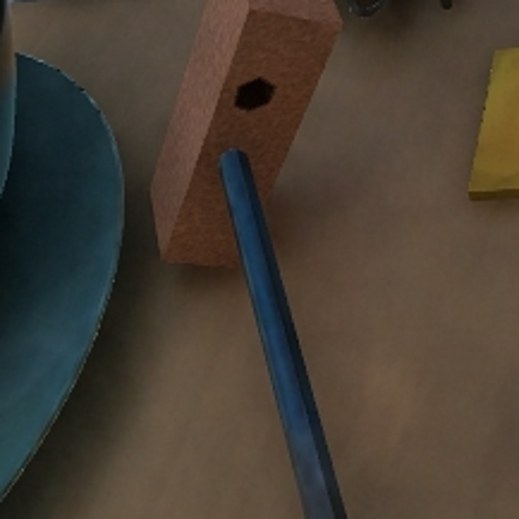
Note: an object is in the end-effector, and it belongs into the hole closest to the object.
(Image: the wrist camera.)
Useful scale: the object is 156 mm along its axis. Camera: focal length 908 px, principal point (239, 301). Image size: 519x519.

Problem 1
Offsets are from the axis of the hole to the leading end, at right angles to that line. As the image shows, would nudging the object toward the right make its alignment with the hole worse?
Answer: No

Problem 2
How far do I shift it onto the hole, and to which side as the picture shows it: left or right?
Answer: 9 mm to the right

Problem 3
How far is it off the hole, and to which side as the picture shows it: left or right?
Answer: 9 mm to the left

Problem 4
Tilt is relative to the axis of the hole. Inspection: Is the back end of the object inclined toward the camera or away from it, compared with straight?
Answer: The back end is inclined 7° away from the camera.

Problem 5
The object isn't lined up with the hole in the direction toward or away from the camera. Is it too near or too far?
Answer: Too far
